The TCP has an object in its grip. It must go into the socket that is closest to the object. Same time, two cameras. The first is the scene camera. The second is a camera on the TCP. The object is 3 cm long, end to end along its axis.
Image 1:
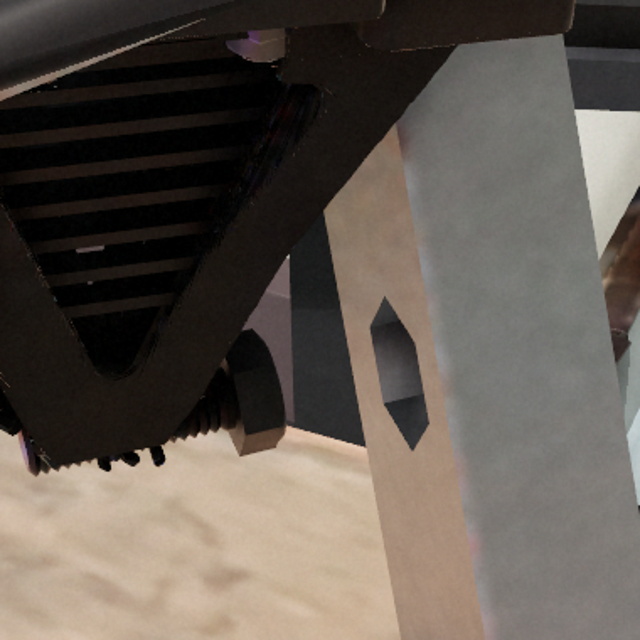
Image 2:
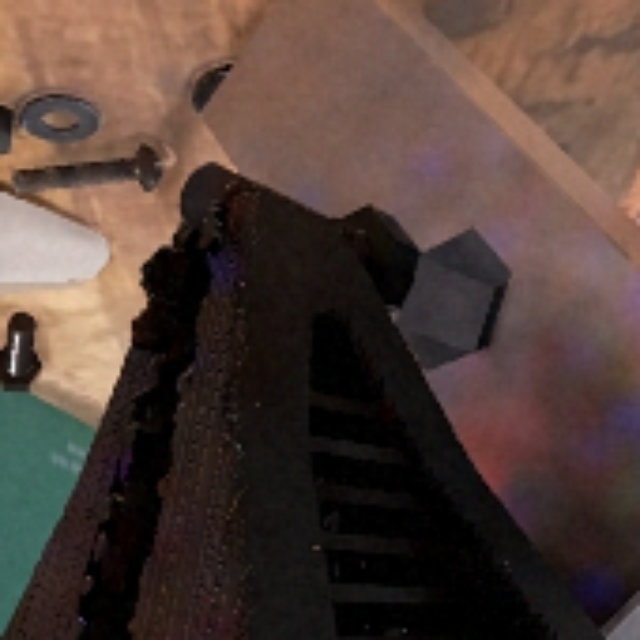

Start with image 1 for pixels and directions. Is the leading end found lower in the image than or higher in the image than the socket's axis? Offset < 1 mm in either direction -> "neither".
higher
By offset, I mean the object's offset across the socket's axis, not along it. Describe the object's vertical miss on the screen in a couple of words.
Too far up
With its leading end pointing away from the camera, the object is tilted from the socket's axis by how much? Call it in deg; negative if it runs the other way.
-2
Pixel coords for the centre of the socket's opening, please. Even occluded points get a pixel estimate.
[398, 374]
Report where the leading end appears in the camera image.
[270, 387]
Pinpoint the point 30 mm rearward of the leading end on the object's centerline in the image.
[24, 446]
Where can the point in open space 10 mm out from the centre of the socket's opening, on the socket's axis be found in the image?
[322, 392]
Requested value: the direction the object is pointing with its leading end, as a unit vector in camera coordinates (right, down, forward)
[0.92, -0.22, 0.31]
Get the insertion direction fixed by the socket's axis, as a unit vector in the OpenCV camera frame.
[0.91, -0.21, 0.34]
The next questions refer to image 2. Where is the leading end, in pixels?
[378, 274]
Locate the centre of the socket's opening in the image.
[450, 299]
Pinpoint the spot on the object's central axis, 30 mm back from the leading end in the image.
[198, 193]
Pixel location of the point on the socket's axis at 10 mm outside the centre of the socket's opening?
[401, 279]
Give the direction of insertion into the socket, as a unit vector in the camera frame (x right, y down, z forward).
[0.73, 0.28, 0.63]
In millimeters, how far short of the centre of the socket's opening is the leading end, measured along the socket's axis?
16 mm
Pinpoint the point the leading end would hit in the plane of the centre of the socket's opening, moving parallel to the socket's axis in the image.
[459, 306]
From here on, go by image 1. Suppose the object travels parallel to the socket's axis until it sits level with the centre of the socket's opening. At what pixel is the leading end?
[394, 358]
